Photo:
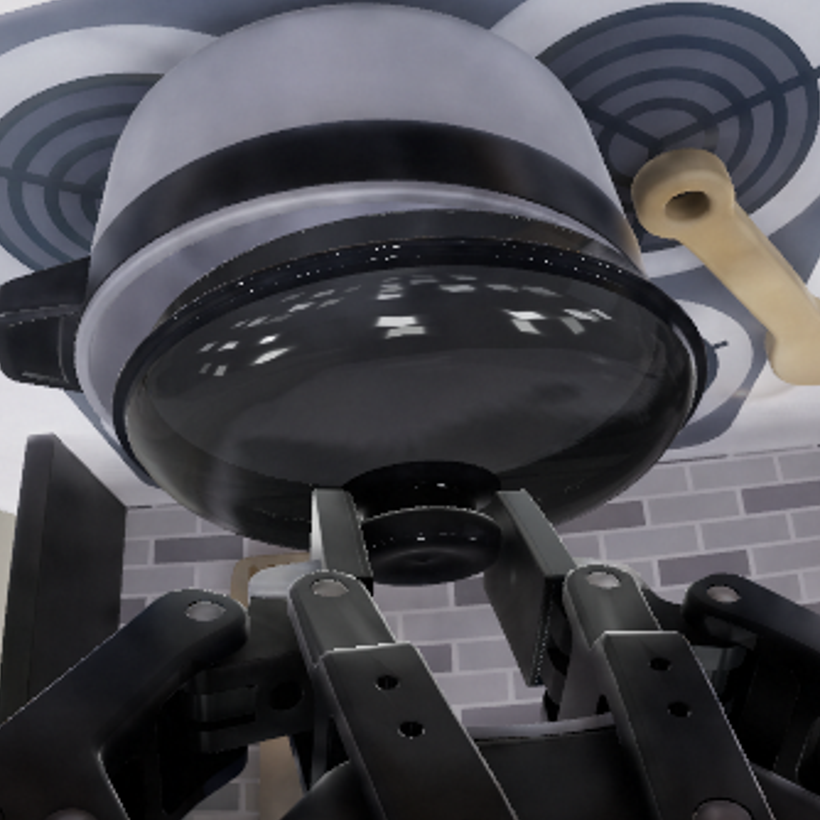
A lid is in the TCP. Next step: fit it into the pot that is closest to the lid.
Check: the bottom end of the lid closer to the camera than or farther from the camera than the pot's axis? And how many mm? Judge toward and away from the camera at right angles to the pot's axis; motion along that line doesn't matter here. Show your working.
Leading end at (409, 384), pot at (368, 387)
Gap along the axis ≈ 2.6 mm
Pushed straight in, it lands at (408, 373)
Its miss has a component of 11.5 px closer to the camera
Scale that way ≈ 2.33 px/mm
Offset = 11.5 / 2.33 = 4.9 mm
Final answer: closer, 4.9 mm
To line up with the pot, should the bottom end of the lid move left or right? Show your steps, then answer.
Leading end at (409, 384), pot at (368, 387)
Gap along the axis ≈ 2.6 mm
Pushed straight in, it lands at (408, 373)
Its miss has a component of 40.5 px right
Scale that way ≈ 4.73 px/mm
Offset = 40.5 / 4.73 = 8.6 mm
Final answer: left
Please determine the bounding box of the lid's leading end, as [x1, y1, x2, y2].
[141, 207, 670, 488]
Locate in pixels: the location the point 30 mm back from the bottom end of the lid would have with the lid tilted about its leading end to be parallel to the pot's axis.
(419, 521)
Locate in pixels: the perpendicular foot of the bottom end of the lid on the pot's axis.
(369, 398)
